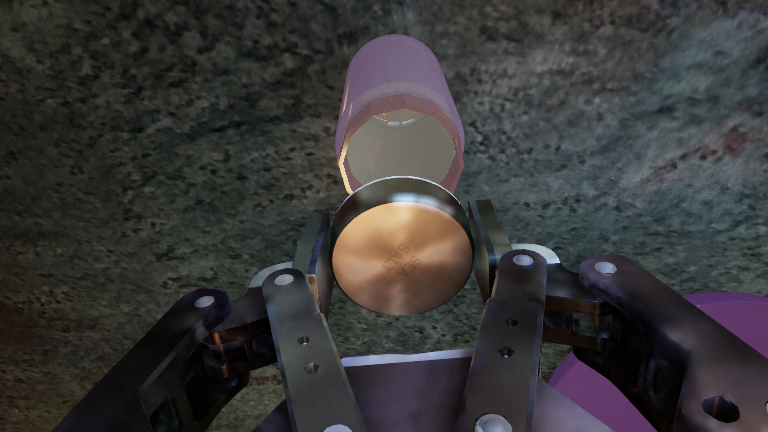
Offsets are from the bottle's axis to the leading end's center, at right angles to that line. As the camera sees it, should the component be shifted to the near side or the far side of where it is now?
the near side
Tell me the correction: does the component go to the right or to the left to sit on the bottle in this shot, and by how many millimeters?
To the right, 2 millimeters
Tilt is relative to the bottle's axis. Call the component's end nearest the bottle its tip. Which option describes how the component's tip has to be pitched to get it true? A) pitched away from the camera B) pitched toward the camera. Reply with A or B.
A
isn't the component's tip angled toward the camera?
yes
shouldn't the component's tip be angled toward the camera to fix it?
no
